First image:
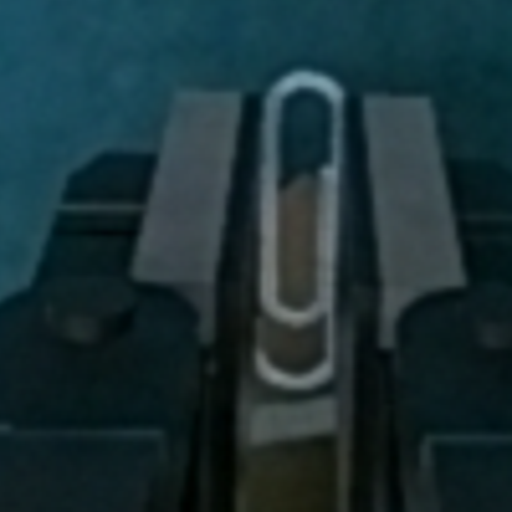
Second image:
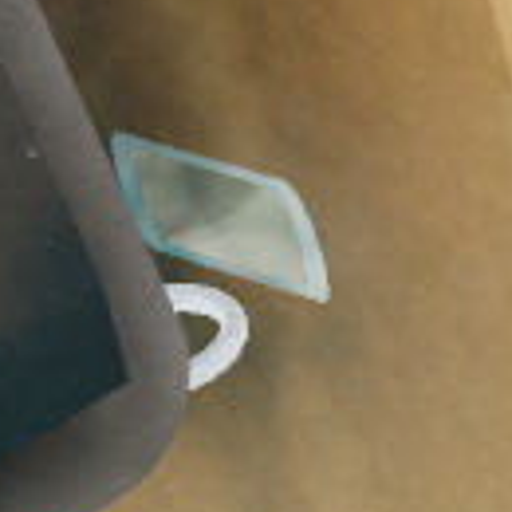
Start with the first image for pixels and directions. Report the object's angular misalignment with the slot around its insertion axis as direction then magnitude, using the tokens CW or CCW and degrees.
CW 6.1
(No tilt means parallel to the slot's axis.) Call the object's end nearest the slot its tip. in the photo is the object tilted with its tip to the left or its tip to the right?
left
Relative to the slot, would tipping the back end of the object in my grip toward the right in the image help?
No
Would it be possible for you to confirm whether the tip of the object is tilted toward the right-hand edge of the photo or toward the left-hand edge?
It is tilted toward the left-hand edge.
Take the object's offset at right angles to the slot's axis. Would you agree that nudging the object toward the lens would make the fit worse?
No
